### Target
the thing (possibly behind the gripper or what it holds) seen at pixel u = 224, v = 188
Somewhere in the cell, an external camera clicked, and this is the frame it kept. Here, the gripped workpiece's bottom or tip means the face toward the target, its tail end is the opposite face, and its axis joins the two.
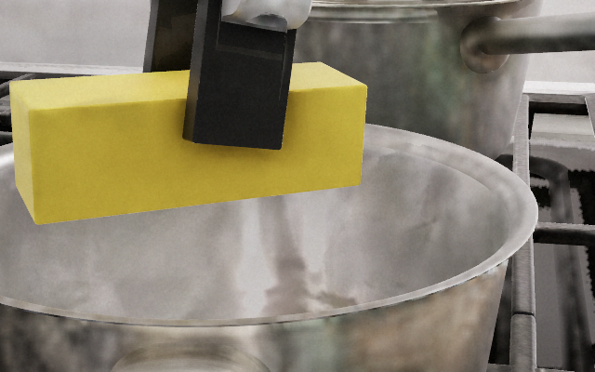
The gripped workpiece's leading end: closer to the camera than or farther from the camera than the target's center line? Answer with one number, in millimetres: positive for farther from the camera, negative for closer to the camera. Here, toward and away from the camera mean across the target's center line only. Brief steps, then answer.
Bottom at (192, 186), target at (224, 188)
Gap along the axis ≈ 2.7 mm
Pushed straight in, it lands at (192, 196)
Its miss has a component of 6.8 px closer to the camera
Scale that way ≈ 1.25 px/mm
Offset = 6.8 / 1.25 = 5.4 mm
Answer: -5.4

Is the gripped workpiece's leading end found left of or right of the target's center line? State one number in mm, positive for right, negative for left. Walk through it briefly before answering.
Bottom at (192, 186), target at (224, 188)
Gap along the axis ≈ 2.7 mm
Pushed straight in, it lands at (192, 196)
Its miss has a component of 31.8 px left
Scale that way ≈ 4.02 px/mm
Offset = 31.8 / 4.02 = 7.9 mm
Answer: -7.9

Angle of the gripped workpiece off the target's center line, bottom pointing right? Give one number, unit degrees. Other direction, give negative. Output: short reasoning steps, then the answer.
Bottom at (192, 186)
10 mm back along its center line: (192, 147)
If it were straight, that would be at (190, 146)
The difference has a component of 1.6 px right
At about 4.15 px/mm, that's 1.6 / 4.15 = 0.4 mm
Its tail end leans asin(0.4 / 10) = 2° that way, so its bottom points left
Answer: -2

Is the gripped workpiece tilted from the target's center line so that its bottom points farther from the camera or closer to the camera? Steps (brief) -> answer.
Bottom at (192, 186)
10 mm back along its center line: (192, 147)
If it were straight, that would be at (190, 146)
The difference has a component of 0.5 px closer to the camera
At about 1.1 px/mm, that's 0.5 / 1.1 = 0.5 mm
Its tail end leans asin(0.5 / 10) = 3° that way, so its bottom points farther from the camera
Answer: Farther
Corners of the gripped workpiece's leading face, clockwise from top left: (15, 186), (316, 154), (361, 186), (35, 226)
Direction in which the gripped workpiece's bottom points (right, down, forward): [-0.04, 0.94, 0.35]
